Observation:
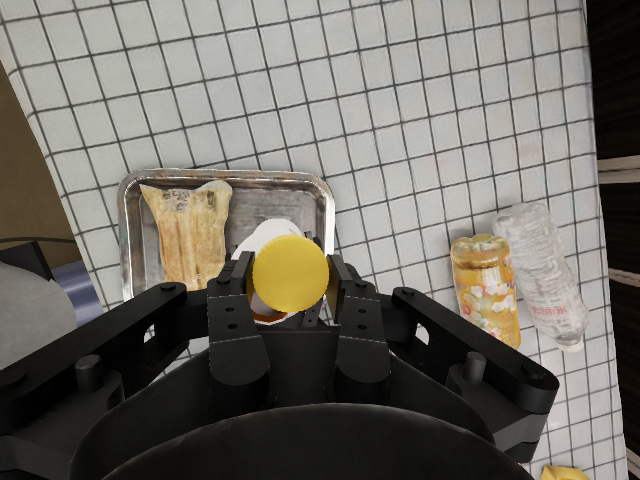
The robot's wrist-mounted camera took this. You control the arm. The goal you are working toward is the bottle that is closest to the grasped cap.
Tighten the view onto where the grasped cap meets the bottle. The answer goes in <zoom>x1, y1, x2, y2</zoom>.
<zoom>180, 160, 400, 380</zoom>
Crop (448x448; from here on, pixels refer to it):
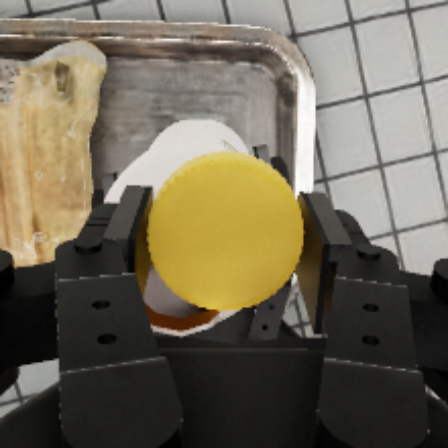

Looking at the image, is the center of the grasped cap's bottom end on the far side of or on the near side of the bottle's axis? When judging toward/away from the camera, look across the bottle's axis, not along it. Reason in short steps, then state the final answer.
Leading end at [225, 224], bottle at [179, 278]
Gap along the axis ≈ 8.6 mm
Pushed straight on, it lands at [225, 217]
Its miss has a component of 64.5 px to the near side
Scale that way ≈ 3.45 px/mm
Offset = 64.5 / 3.45 = 18.7 mm
So: Near side

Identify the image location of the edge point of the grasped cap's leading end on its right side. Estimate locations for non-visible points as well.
[299, 229]

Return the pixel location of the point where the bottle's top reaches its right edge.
[240, 282]

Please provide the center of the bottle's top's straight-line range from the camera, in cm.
17.6 cm

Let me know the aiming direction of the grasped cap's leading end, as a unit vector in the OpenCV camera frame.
[-0.12, -0.14, 0.98]

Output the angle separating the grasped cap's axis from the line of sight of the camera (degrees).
14

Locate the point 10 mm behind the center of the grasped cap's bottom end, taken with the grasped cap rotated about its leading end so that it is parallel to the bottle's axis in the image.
[226, 234]
